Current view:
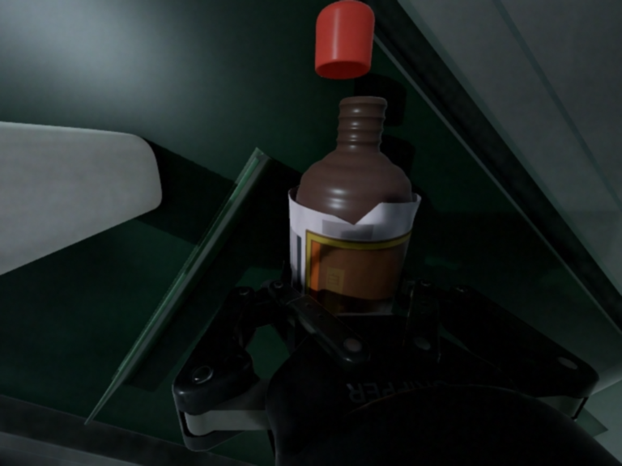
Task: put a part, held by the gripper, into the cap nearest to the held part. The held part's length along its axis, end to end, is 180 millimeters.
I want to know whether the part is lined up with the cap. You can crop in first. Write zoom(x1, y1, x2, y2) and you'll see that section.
zoom(230, 30, 500, 300)
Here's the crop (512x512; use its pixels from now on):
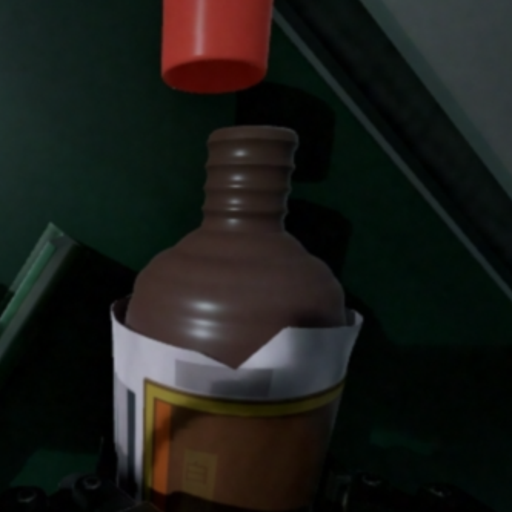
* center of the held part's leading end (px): (253, 133)
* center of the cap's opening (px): (212, 78)
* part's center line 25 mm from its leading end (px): (241, 233)
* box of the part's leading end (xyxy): [209, 124, 298, 139]
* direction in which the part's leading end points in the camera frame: [0.03, -0.90, -0.42]
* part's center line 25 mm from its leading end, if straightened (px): (243, 233)
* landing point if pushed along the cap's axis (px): (258, 70)

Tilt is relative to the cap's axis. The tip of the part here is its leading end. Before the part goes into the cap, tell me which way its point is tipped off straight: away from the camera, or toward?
Toward

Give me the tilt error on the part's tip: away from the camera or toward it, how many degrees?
Toward the camera, 2°

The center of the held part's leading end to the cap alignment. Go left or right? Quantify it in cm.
left, 1.16 cm

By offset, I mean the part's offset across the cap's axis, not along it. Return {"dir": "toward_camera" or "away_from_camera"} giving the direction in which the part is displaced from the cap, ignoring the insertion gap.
{"dir": "toward_camera"}
